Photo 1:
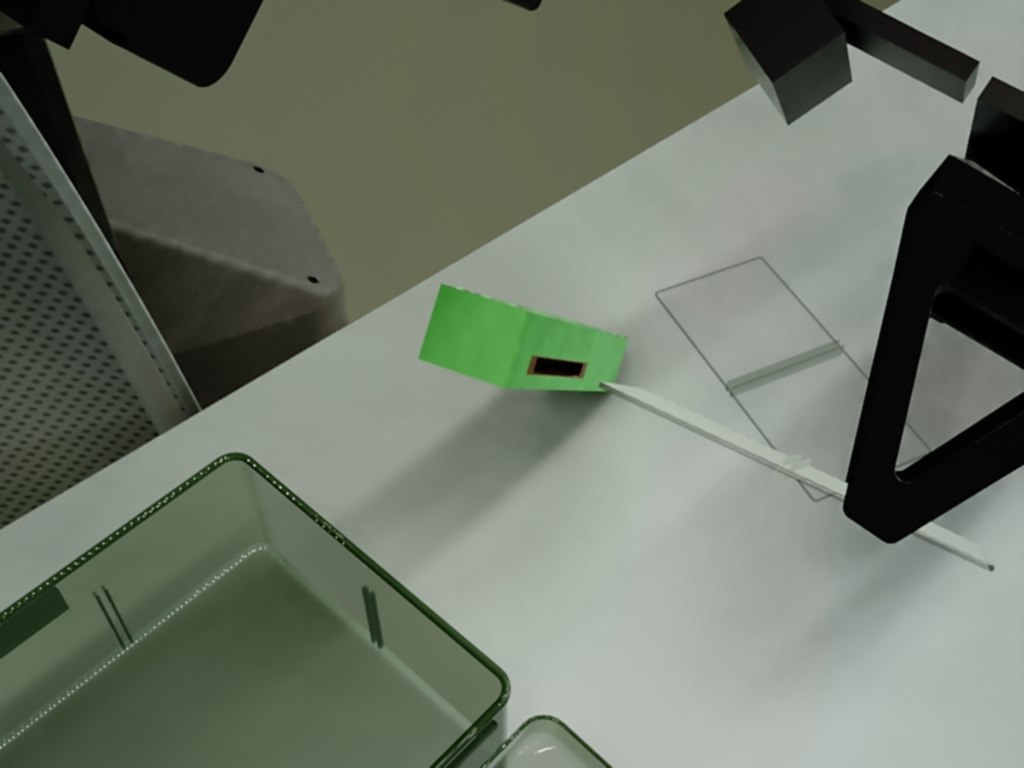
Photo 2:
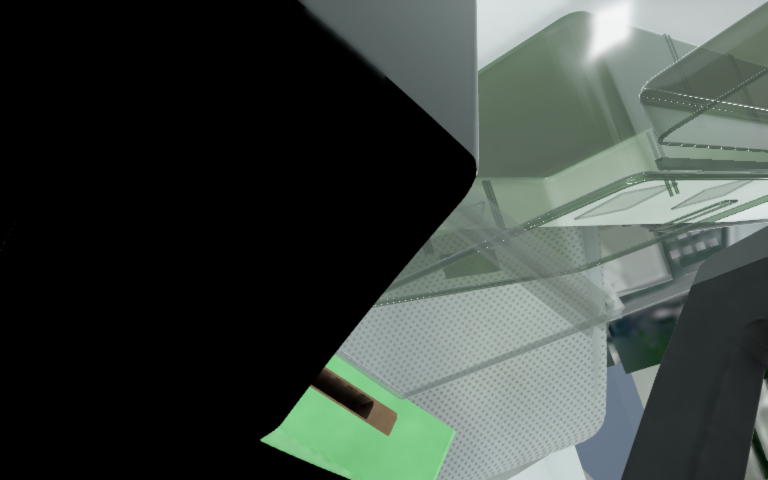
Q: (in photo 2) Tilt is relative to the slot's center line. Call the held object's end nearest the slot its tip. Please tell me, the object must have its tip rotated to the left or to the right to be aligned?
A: To the right.
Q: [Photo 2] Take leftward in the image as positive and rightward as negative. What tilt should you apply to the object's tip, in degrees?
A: -6°
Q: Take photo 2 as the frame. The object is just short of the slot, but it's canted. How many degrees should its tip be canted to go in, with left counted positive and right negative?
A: -6°
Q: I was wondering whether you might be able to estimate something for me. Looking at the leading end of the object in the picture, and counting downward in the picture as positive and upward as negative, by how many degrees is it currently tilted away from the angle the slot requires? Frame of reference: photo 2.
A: +4°
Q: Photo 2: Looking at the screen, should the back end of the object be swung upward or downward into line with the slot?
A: downward
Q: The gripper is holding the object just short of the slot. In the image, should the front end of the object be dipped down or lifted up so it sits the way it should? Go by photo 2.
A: up
